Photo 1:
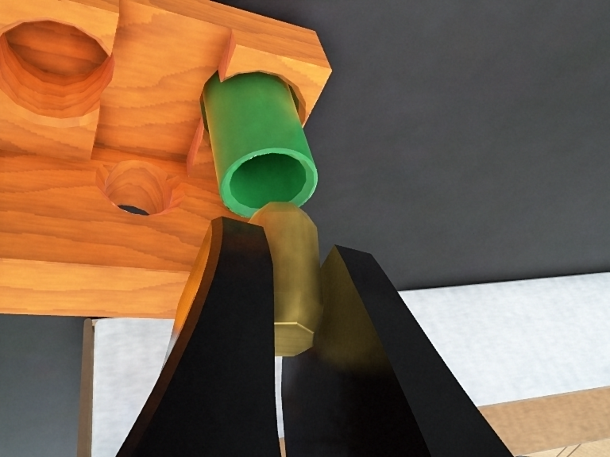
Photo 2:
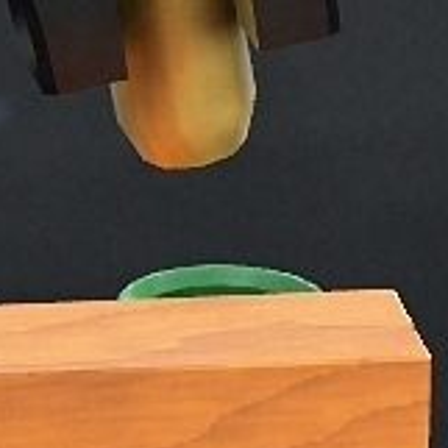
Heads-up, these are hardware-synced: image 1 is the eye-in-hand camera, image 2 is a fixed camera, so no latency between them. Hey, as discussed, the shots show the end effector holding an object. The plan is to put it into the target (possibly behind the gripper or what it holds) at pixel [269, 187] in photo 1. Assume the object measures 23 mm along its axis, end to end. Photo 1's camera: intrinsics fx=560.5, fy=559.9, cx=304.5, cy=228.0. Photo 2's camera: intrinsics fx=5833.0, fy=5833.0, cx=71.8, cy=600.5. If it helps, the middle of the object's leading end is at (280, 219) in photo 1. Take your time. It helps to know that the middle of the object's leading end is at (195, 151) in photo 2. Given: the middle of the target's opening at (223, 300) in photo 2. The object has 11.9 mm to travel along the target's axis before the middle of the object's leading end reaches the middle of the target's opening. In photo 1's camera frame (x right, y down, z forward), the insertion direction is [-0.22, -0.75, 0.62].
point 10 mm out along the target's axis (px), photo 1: (279, 228)
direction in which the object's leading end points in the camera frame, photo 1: [-0.05, -0.71, 0.70]
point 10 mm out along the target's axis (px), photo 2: (225, 187)
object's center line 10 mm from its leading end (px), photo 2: (174, 40)
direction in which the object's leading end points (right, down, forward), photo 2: [0.18, 0.90, 0.40]
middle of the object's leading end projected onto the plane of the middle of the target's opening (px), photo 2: (193, 284)
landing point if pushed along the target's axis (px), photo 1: (267, 168)

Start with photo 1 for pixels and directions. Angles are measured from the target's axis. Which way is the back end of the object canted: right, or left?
It's canted left.

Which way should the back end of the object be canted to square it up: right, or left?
It should be canted right.

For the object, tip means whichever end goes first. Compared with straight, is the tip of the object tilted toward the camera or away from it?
The tip is tilted 6° away from the camera.

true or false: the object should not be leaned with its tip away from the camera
true

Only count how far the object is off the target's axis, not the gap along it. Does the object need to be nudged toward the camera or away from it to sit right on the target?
Away from it

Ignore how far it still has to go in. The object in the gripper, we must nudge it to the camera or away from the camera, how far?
Away from the camera, 4.6 mm.
